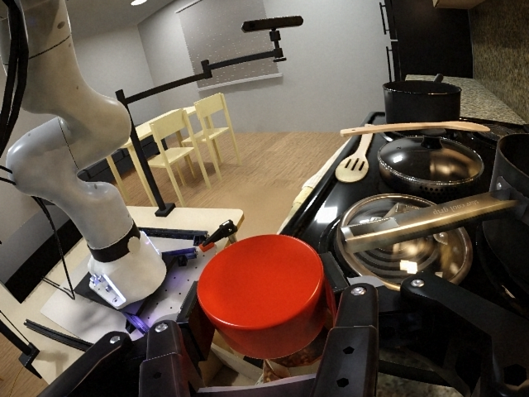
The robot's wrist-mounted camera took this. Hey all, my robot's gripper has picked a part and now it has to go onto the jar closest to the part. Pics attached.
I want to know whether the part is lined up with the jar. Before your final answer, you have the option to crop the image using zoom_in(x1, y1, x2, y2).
zoom_in(180, 177, 400, 397)
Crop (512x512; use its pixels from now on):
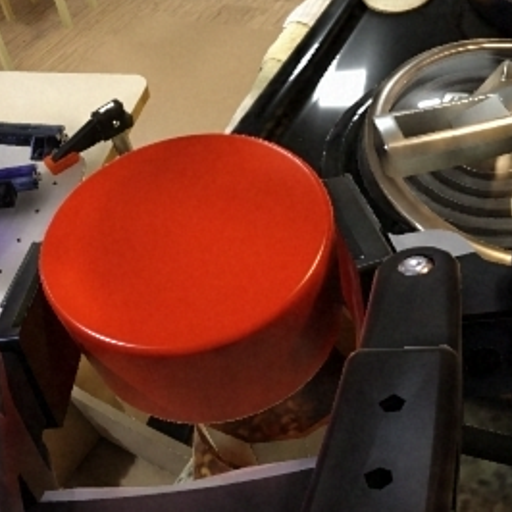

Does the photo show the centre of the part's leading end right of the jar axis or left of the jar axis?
left

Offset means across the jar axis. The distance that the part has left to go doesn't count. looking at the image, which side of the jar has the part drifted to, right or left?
left

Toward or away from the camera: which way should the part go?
Away from the camera

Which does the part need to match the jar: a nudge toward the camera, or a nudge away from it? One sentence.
It needs a nudge away from the camera.

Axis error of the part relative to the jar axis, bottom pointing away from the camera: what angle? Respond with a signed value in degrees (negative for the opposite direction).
+0.1
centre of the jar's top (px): (271, 357)
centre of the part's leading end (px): (211, 312)
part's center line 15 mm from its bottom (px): (196, 271)
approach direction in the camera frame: [0.21, 0.84, 0.50]
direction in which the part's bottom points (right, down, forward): [0.22, 0.83, 0.51]
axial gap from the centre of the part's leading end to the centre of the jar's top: 0.0318 m
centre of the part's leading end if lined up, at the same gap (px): (254, 287)
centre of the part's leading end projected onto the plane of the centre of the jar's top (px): (235, 379)
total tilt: 0.8°
